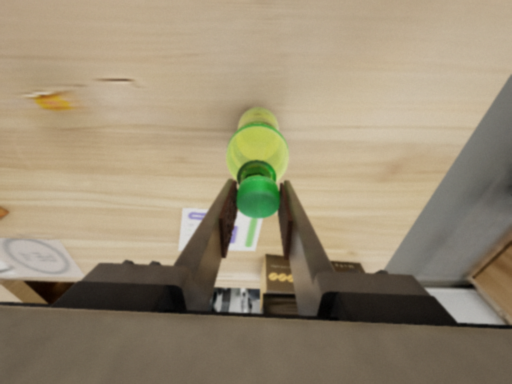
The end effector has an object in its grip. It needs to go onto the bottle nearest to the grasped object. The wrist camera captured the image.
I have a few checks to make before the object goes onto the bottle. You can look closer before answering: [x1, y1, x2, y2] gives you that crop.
[210, 130, 310, 230]
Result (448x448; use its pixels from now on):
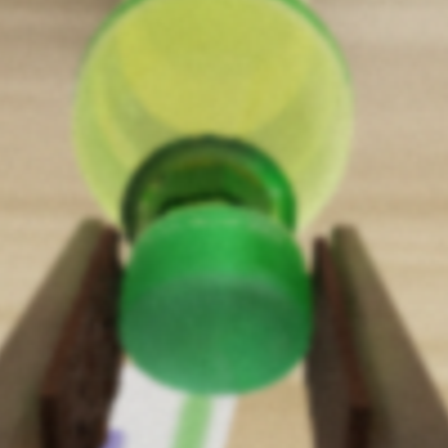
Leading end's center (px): [216, 272]
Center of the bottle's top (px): [207, 255]
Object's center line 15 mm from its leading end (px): [214, 342]
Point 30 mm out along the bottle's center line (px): [203, 365]
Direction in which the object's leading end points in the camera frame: [0.03, -0.71, 0.70]
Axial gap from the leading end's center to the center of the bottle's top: 5.5 mm
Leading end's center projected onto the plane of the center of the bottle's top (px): [216, 255]
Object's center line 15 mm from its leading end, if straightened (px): [215, 325]
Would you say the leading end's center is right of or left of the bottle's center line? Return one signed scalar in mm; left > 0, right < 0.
-1.6
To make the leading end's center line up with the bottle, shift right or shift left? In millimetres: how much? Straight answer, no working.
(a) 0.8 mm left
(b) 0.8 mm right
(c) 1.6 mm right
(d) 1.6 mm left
d
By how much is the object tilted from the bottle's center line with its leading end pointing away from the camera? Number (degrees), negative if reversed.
-13
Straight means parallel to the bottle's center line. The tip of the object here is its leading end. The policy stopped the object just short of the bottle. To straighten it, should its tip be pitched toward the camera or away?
Its tip should be pitched away from the camera.
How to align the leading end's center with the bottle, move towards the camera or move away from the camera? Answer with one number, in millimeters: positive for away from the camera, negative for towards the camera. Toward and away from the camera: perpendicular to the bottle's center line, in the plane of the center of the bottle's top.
0.2
